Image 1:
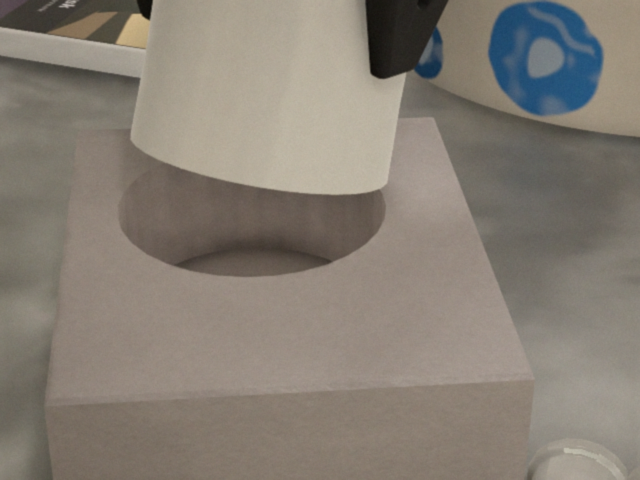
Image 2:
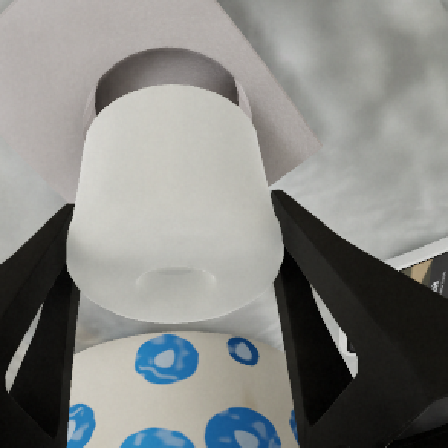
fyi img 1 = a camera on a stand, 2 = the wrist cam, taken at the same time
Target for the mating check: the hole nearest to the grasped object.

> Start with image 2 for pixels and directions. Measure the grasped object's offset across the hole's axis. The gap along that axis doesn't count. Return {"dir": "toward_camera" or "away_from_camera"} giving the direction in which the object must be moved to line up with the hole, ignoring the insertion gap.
{"dir": "toward_camera"}

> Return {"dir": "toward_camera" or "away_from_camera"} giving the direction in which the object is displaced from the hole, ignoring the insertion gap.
{"dir": "away_from_camera"}

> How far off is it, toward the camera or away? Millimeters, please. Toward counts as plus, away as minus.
-4.8 mm

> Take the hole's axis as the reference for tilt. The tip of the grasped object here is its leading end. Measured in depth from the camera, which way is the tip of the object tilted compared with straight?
Toward the camera

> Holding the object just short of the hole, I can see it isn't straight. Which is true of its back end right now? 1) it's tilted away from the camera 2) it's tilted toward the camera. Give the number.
1

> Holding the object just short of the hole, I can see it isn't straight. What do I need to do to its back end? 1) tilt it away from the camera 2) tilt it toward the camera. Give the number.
2

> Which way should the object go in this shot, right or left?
It should go left.

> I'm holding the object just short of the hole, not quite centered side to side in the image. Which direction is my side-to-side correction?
Leftward.
